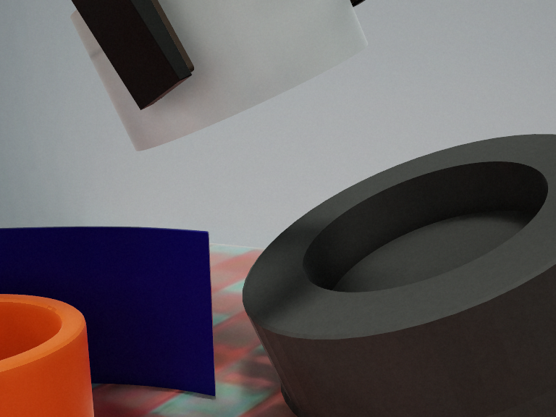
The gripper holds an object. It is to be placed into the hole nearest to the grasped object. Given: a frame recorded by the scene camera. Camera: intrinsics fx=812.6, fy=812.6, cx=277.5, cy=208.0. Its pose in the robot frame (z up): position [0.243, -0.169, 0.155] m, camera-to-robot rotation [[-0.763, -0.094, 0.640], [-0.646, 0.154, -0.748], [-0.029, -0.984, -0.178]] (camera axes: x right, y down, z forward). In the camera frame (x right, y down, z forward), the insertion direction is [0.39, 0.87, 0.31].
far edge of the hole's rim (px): [396, 184]
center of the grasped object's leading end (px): [250, 96]
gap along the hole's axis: 59 mm
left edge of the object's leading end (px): [137, 147]
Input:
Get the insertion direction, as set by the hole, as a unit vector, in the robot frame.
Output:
[-0.18, -0.35, -0.92]
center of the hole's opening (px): [419, 221]
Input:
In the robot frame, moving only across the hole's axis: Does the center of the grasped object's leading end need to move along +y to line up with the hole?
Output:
no
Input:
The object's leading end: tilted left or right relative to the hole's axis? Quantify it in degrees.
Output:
right, 1°
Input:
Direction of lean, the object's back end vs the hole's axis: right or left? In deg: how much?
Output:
left, 1°
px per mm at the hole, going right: 3.1
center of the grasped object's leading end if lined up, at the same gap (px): [354, 54]
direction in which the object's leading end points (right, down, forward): [0.41, 0.89, 0.21]
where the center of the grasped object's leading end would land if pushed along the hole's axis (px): [321, 254]
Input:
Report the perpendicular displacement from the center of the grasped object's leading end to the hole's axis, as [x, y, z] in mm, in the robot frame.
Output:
[-28.8, -16.2, 11.9]
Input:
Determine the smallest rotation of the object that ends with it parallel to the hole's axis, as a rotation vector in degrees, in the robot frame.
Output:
[-4, -4, 2]
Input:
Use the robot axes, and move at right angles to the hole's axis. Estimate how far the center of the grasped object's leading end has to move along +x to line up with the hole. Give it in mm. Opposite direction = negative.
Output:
-29
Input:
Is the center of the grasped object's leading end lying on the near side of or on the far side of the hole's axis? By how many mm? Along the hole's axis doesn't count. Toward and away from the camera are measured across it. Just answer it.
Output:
far side, 6 mm
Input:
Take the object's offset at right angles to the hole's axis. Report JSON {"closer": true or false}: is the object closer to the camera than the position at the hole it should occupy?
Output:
{"closer": false}
